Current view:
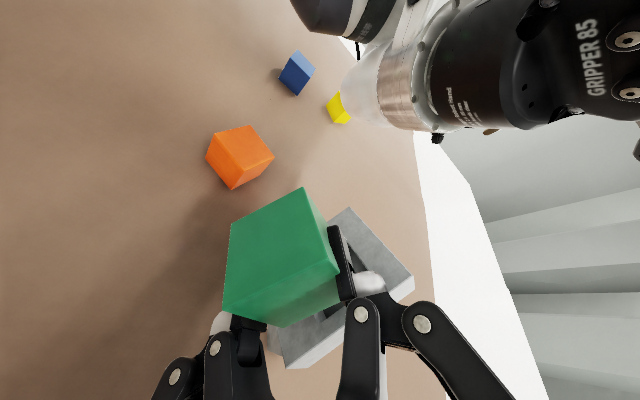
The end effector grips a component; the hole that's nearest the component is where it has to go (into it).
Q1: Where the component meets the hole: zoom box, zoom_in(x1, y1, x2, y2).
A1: zoom_in(180, 160, 420, 400)
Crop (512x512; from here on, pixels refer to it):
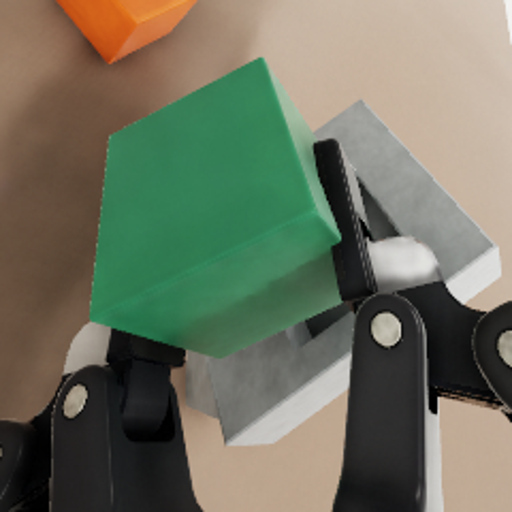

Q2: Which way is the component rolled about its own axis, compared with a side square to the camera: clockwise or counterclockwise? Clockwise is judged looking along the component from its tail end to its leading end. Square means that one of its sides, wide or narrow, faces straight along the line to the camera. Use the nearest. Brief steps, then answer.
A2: Across its leading end, its midline runs from (209, 273) to (347, 206)
Square to the camera, that would run from (224, 310) to (324, 178)
So it's rolled about 31° clockwise
Final answer: Clockwise

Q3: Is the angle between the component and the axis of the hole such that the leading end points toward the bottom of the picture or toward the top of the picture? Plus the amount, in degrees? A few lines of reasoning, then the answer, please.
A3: Leading end at (277, 240)
30 mm back along its center line: (229, 199)
If it were straight, that would be at (227, 201)
The difference has a component of 2.2 px toward the top of the picture
At about 3.71 px/mm, that's 2.2 / 3.71 = 0.6 mm
Its tail end leans asin(0.6 / 30) = 1° that way, so its leading end points toward the bottom of the picture
Final answer: Down, 1°

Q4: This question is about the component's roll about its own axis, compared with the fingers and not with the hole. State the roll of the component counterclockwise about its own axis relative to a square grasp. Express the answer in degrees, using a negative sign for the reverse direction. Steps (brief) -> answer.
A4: Across its leading end, its midline runs from (209, 273) to (347, 206)
Square in the fingers, that would run from (209, 261) to (351, 218)
So it's rolled about 9° counterclockwise
Final answer: 9

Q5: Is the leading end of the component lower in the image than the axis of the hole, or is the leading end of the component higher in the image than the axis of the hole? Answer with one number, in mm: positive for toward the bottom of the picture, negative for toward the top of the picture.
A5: 8.4

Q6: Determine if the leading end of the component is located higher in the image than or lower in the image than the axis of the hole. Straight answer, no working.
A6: Lower

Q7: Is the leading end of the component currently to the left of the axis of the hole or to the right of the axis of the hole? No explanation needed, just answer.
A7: Left

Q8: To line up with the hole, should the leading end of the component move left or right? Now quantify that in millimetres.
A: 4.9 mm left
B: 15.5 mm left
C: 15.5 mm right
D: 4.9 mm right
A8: D

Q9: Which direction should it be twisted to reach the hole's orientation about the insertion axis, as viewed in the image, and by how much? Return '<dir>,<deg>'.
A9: counterclockwise,10

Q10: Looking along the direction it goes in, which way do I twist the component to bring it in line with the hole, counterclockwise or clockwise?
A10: Twist it 10° counterclockwise.

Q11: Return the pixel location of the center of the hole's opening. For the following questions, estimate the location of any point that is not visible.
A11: (322, 240)

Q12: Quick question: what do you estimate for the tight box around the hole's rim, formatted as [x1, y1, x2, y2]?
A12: [243, 154, 421, 352]

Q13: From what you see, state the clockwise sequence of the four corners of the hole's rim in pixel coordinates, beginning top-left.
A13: (243, 225), (343, 154), (421, 259), (293, 352)

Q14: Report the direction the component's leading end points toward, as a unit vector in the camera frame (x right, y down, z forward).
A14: [0.38, 0.62, 0.68]

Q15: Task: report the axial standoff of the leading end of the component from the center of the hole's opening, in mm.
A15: 27.2 mm

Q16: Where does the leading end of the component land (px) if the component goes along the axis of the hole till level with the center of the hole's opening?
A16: (310, 266)
